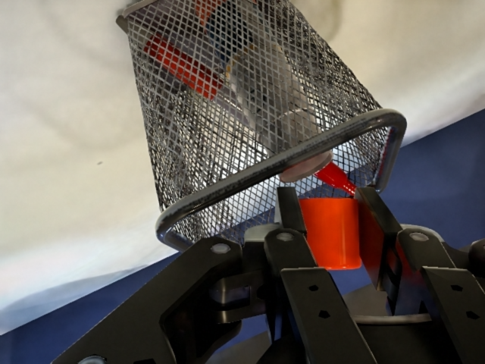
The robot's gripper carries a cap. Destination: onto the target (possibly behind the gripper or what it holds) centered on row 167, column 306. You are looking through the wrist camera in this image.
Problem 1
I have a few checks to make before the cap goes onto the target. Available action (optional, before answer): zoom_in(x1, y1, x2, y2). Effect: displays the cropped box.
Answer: zoom_in(210, 110, 390, 290)
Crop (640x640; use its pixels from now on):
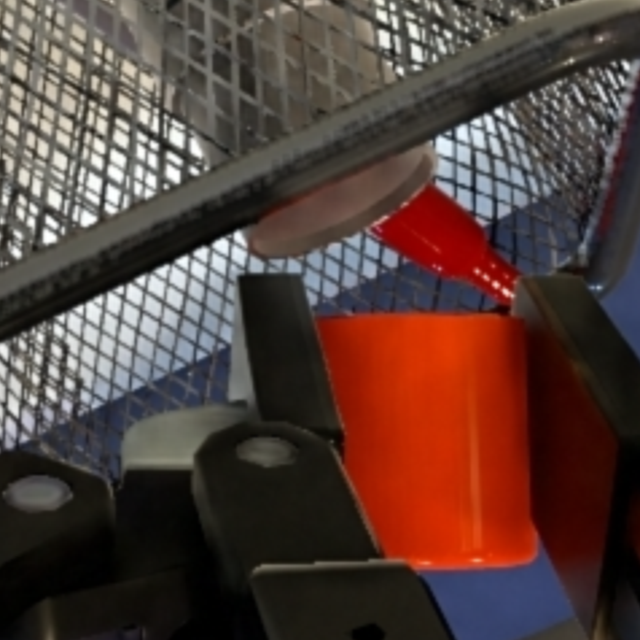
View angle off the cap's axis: 85 degrees
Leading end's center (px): (401,323)
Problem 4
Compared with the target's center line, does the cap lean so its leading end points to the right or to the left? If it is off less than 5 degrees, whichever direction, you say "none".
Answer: Right
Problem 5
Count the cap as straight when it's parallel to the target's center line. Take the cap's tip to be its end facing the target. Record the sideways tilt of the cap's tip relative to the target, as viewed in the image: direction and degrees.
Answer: Right, 25°
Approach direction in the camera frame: [-0.38, -0.85, 0.36]
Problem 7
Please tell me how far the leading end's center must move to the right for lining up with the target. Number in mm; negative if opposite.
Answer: 0
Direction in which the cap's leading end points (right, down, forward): [0.00, -0.99, 0.13]
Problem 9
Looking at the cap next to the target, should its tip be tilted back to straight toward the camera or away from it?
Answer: Its tip should be tilted back away from the camera.
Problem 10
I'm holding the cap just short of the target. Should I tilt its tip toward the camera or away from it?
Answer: Away from the camera.
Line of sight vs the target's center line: 71 degrees
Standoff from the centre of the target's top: 15 mm
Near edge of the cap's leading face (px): (386,313)
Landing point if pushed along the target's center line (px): (341,205)
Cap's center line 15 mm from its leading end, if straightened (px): (465,447)
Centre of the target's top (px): (343,206)
